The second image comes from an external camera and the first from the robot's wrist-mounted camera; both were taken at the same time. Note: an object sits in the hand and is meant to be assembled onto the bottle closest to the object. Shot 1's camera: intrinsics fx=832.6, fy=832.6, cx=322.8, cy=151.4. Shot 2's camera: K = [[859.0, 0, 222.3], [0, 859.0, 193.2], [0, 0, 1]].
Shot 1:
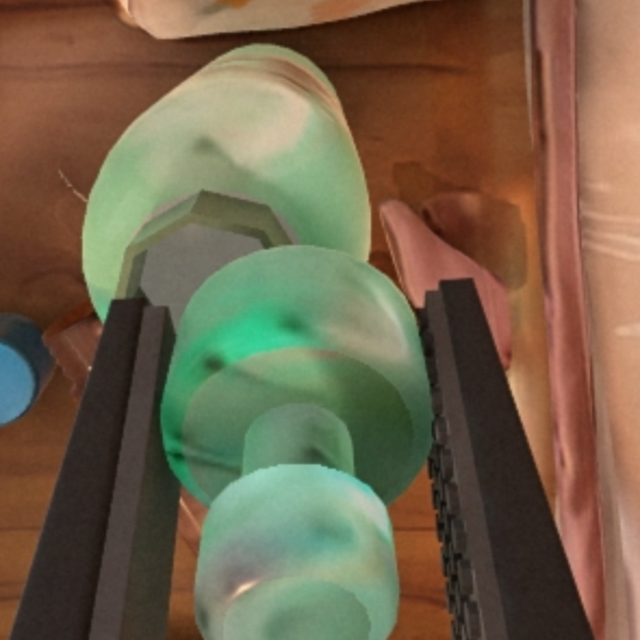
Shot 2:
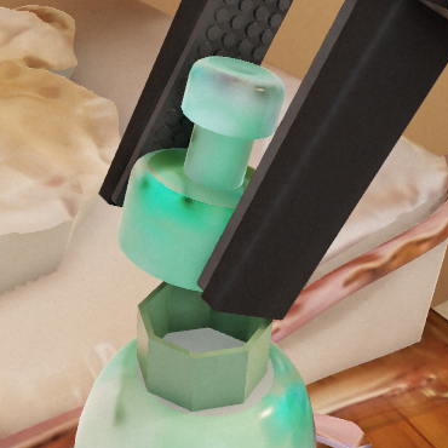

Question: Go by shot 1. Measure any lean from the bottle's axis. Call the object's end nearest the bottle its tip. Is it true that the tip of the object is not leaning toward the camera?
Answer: No

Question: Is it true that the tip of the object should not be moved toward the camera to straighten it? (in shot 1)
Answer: Yes

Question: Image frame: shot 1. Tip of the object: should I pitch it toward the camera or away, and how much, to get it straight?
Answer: Away, 13°

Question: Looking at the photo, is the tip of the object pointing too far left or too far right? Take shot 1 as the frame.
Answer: It's pointing too far left.

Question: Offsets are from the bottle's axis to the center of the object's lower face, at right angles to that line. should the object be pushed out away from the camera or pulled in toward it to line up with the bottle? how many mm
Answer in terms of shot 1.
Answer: pulled in toward the camera, 1.7 mm

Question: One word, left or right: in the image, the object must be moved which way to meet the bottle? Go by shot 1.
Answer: left

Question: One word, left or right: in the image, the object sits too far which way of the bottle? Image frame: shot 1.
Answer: right
